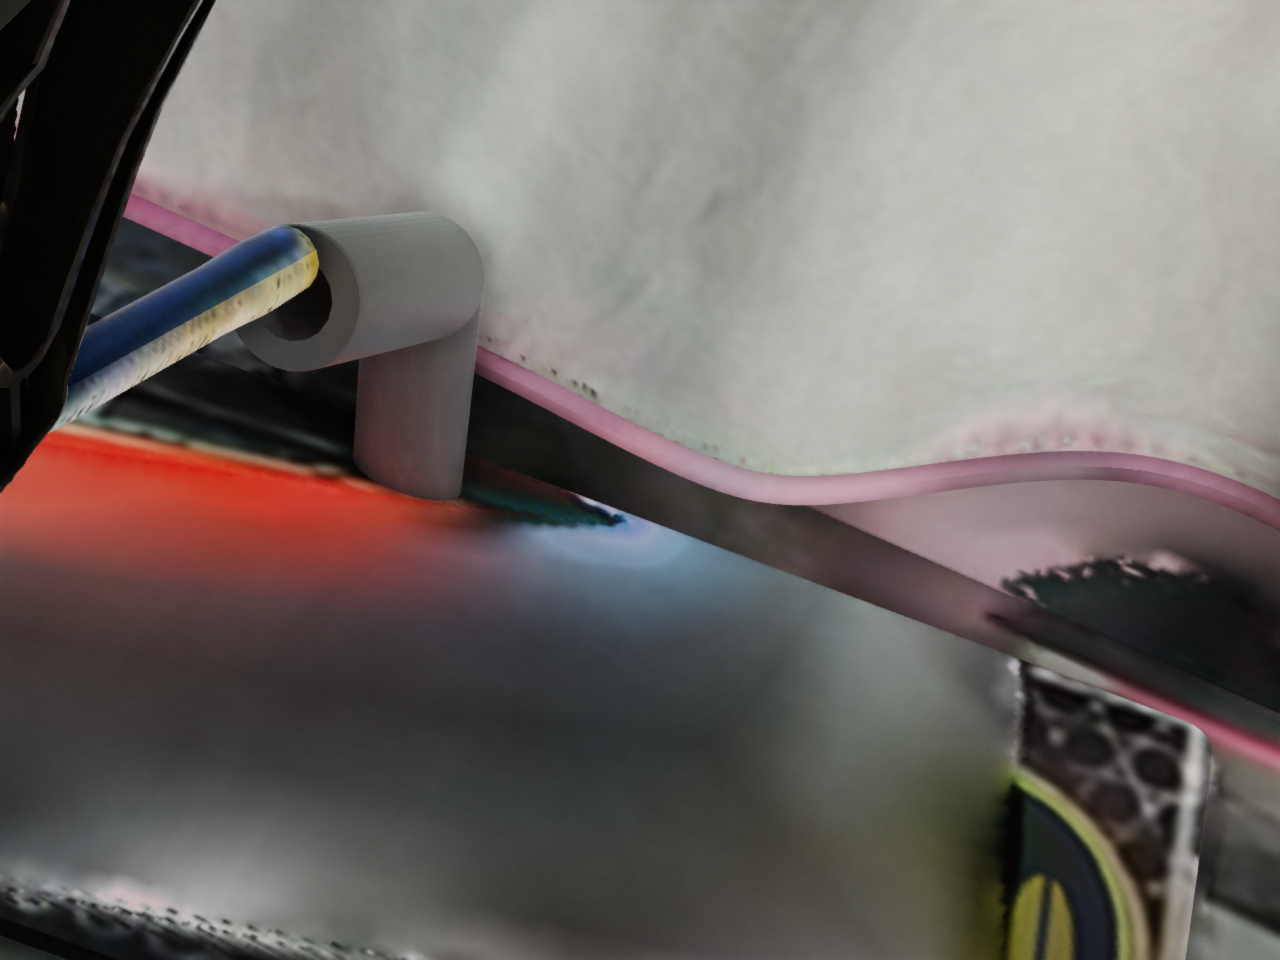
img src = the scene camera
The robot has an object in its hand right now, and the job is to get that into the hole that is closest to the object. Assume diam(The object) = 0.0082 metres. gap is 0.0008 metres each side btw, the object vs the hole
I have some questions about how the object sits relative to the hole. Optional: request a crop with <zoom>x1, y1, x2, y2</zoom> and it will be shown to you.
<zoom>120, 110, 370, 360</zoom>
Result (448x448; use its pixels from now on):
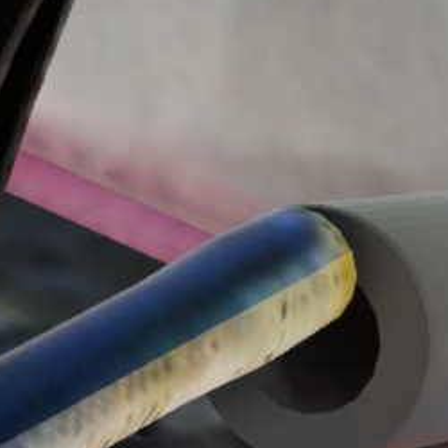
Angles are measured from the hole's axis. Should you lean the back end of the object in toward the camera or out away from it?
toward
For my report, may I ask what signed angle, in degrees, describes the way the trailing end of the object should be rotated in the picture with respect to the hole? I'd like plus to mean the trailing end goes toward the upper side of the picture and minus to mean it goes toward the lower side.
+10.6°
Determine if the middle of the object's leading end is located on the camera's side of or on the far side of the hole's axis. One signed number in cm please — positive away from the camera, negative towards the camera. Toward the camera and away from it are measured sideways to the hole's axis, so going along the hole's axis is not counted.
-0.09
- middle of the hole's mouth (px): [309, 338]
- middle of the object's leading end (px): [299, 267]
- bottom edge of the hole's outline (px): [322, 414]
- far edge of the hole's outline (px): [240, 348]
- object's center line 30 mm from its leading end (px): [62, 397]
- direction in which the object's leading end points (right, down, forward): [0.30, -0.34, 0.89]
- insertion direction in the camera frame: [0.28, -0.16, 0.95]
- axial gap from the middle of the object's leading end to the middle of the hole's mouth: 0.17 cm
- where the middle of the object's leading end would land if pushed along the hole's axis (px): [310, 266]
